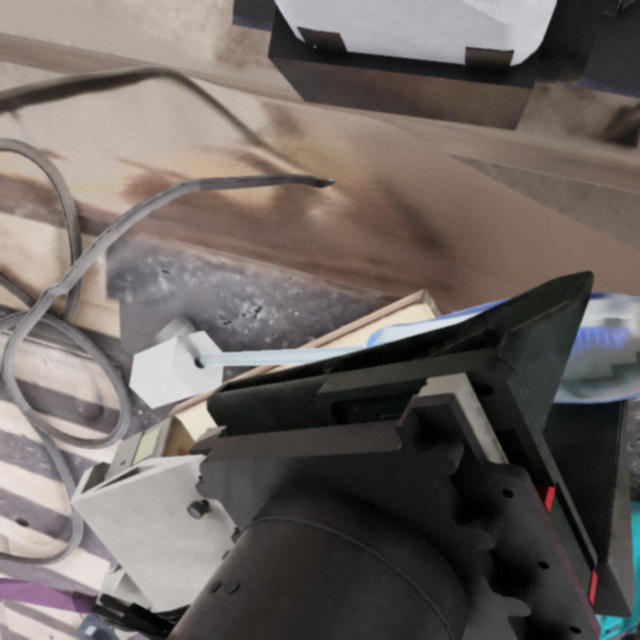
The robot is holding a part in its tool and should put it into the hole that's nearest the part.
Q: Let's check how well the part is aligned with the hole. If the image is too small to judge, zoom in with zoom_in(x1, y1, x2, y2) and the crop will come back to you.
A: zoom_in(170, 300, 270, 400)
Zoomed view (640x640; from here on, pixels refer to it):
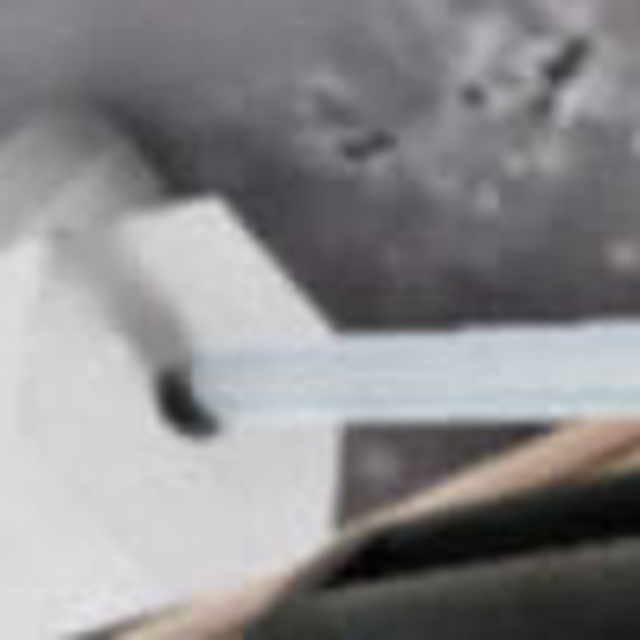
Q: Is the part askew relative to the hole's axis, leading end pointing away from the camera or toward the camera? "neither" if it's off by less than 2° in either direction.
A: away
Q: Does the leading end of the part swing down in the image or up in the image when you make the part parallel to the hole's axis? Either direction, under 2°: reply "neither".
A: down
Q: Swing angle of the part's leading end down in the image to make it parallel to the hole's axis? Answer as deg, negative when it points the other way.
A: 9
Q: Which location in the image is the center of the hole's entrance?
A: (193, 394)
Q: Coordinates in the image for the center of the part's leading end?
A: (216, 383)
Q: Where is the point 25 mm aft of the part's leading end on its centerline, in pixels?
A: (370, 376)
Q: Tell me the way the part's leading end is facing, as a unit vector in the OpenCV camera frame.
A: [-0.68, 0.07, 0.73]
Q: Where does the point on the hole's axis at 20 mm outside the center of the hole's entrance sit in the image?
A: (333, 343)
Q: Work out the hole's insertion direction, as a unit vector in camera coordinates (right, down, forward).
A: [-0.75, 0.27, 0.61]
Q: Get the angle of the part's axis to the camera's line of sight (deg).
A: 31
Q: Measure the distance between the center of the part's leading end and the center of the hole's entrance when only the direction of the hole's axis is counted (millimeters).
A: 3.4
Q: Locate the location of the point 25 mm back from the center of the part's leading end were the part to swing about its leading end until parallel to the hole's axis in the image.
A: (395, 317)
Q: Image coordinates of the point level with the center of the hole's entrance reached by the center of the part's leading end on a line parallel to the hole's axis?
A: (194, 391)
